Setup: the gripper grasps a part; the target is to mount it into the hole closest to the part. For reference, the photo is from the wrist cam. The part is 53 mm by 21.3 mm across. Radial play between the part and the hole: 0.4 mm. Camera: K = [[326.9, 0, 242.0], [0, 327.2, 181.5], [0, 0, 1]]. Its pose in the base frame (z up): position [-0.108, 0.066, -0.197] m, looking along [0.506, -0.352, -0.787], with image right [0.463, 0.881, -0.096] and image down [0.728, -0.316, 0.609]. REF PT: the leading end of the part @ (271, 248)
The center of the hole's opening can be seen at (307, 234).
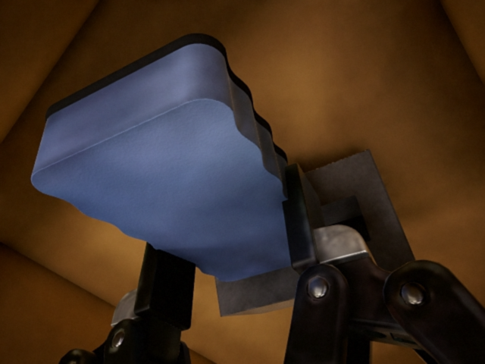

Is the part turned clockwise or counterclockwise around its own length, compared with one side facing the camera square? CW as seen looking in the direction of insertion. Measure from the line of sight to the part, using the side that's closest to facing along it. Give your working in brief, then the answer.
Across its leading end, its midline runs from (228, 261) to (318, 235)
Square to the camera, that would run from (238, 286) to (302, 212)
So it's rolled about 35° clockwise
=> Clockwise
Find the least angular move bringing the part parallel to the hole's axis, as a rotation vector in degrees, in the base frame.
[2, 9, 3]
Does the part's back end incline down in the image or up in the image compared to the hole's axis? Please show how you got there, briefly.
Leading end at (271, 248)
50 mm back along its center line: (224, 206)
If it were straight, that would be at (218, 229)
The difference has a component of 23.3 px up in the image
At about 2.85 px/mm, that's 23.3 / 2.85 = 8.2 mm
Its back end leans asin(8.2 / 50) = 9° that way, so its leading end points down in the image
=> Up
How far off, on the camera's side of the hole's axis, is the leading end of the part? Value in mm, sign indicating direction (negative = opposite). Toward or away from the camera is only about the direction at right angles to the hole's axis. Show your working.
Leading end at (271, 248), hole at (307, 234)
Gap along the axis ≈ 5.4 mm
Pushed straight in, it lands at (275, 250)
Its miss has a component of 22.5 px away from the camera
Scale that way ≈ 1.98 px/mm
Offset = 22.5 / 1.98 = 11.4 mm
=> -11.4
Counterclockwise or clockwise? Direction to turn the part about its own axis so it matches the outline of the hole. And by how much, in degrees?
1 degree clockwise
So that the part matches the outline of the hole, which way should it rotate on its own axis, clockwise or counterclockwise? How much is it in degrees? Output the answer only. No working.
1 degree clockwise
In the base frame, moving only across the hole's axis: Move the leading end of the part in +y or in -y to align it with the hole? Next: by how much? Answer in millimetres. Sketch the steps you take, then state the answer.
Move down in the image ≈ -13.8 mm, along [0.40, -0.63, 0.67]
Move away from the camera ≈ -11.4 mm, along [-0.32, -0.78, -0.54]
y: -13.8 × -0.63 + -11.4 × -0.78 = 17.6 mm
=> 17.6 mm +y
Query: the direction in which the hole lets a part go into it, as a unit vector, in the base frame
[0.86, 0.00, -0.52]
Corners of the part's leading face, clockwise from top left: (225, 241), (312, 214), (324, 257), (230, 282)
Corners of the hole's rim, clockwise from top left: (253, 229), (355, 194), (372, 240), (261, 271)
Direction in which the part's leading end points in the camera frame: [0.40, 0.46, 0.79]
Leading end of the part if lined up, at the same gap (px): (304, 232)
